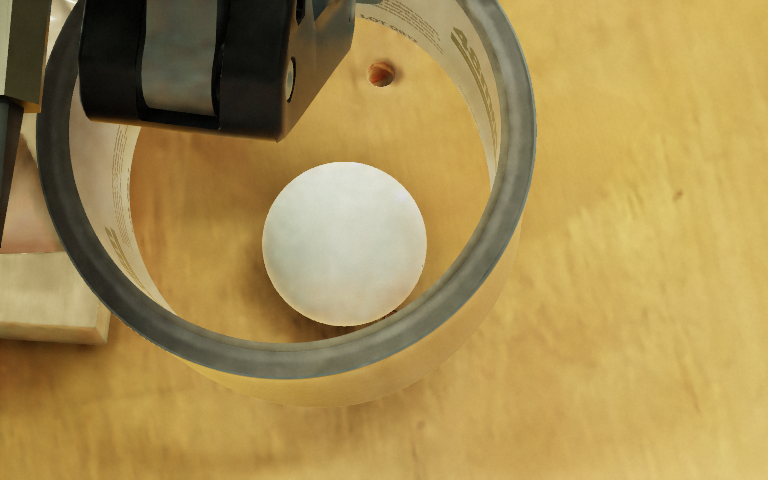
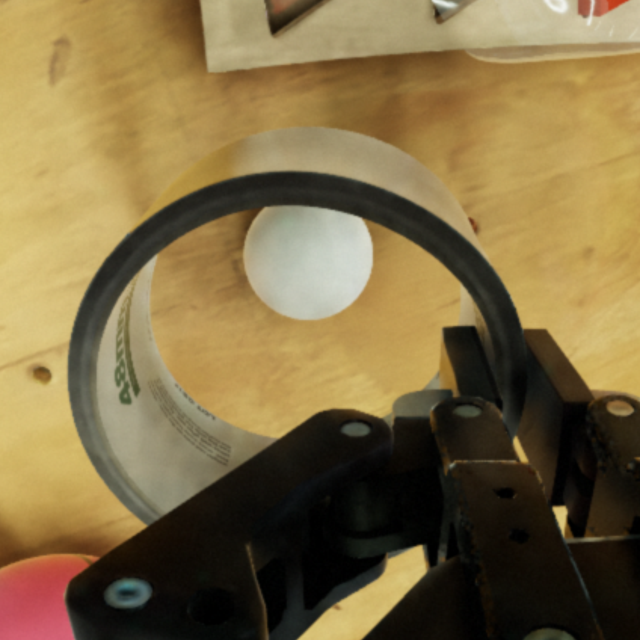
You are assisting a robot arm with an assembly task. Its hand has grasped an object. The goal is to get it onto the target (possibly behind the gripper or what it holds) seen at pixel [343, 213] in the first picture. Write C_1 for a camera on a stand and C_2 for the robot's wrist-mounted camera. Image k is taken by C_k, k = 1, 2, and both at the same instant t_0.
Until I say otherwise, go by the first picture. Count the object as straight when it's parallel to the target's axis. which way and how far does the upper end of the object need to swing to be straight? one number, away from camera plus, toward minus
+10°

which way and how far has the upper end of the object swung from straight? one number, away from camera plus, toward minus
-10°

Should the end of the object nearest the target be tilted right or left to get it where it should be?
left

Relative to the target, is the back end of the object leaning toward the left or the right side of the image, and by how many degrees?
Toward the left side, 5 degrees

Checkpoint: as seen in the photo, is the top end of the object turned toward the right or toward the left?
left

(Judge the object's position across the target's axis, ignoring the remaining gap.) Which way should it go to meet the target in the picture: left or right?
Right

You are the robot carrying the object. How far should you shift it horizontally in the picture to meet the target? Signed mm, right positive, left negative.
+7.5 mm

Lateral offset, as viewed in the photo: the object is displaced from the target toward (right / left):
Left

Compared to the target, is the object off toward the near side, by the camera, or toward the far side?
Toward the near side, 6.7 mm.

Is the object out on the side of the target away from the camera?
No
